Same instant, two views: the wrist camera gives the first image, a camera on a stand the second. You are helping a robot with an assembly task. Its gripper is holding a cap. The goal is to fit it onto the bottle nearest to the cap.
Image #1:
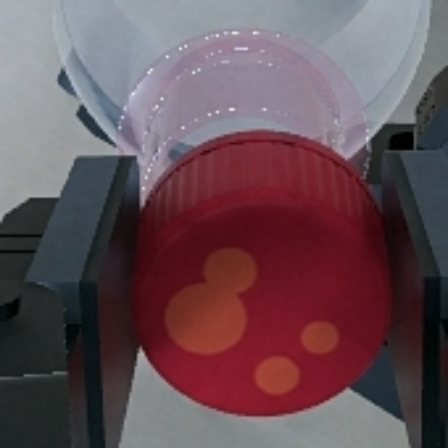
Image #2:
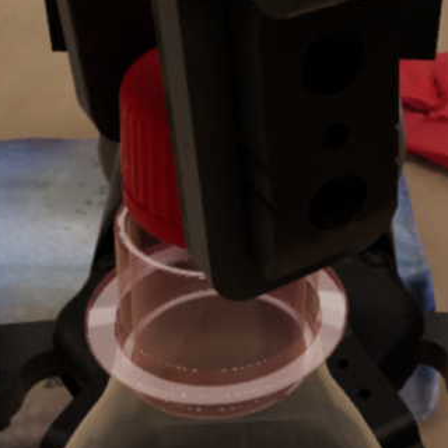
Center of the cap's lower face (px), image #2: (246, 185)
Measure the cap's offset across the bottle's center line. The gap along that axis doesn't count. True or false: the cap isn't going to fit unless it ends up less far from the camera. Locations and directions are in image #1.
True
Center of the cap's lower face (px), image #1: (260, 241)
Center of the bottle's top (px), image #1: (243, 201)
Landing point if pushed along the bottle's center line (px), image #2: (246, 198)
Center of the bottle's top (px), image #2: (220, 214)
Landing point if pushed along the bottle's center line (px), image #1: (259, 233)
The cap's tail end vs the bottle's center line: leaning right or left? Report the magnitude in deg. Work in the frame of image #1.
1.0° left
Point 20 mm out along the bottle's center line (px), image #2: (217, 70)
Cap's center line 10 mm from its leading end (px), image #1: (262, 285)
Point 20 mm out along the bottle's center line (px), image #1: (248, 289)
